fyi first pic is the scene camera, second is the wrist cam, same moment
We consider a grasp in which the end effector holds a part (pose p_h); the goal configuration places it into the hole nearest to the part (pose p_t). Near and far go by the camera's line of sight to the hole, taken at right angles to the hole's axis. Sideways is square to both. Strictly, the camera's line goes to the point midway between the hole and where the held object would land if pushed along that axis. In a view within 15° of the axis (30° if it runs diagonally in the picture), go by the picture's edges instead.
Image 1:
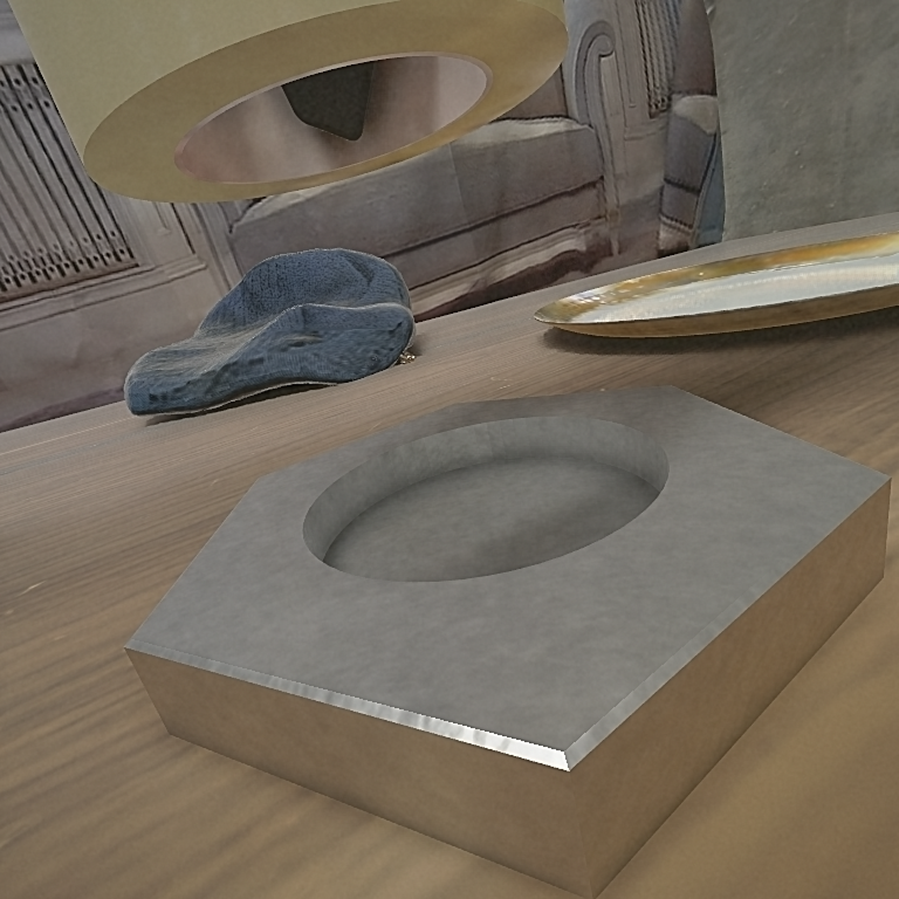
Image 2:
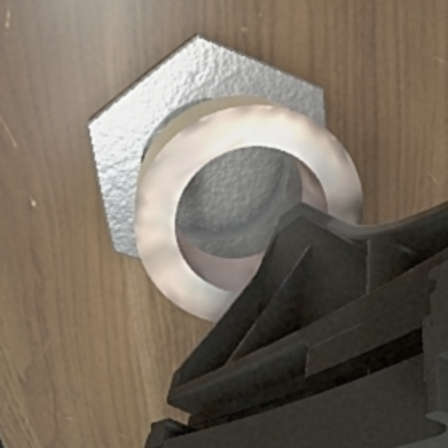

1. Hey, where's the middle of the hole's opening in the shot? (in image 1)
(477, 475)

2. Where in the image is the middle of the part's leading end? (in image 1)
(339, 131)

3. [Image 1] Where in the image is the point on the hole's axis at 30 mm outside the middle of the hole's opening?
(446, 325)

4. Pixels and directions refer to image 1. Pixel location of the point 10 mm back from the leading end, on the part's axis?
(316, 55)

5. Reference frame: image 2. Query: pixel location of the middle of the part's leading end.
(237, 197)

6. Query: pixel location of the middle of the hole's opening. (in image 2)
(216, 172)

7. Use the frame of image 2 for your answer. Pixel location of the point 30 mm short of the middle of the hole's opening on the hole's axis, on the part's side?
(224, 194)

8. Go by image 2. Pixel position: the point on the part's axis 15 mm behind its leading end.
(246, 211)

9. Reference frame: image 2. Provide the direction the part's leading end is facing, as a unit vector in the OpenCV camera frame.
[-0.22, -0.22, 0.95]

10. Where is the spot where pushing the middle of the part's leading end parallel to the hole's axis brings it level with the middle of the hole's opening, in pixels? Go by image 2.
(216, 149)

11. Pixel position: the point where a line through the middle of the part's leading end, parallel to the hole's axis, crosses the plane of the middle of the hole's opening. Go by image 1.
(429, 494)

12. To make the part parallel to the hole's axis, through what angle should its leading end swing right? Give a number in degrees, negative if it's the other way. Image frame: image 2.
2

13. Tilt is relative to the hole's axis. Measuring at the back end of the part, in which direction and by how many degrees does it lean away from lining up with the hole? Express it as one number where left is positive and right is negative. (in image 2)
-2°

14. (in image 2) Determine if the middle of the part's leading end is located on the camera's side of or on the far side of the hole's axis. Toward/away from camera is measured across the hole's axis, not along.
camera's side

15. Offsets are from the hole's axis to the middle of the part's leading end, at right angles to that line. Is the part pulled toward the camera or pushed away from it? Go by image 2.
pulled

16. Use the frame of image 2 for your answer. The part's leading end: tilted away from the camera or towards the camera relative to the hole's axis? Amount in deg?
3° away

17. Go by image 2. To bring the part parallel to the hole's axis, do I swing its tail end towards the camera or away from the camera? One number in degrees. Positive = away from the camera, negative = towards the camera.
3

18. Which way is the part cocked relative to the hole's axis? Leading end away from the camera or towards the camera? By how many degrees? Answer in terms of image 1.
0°
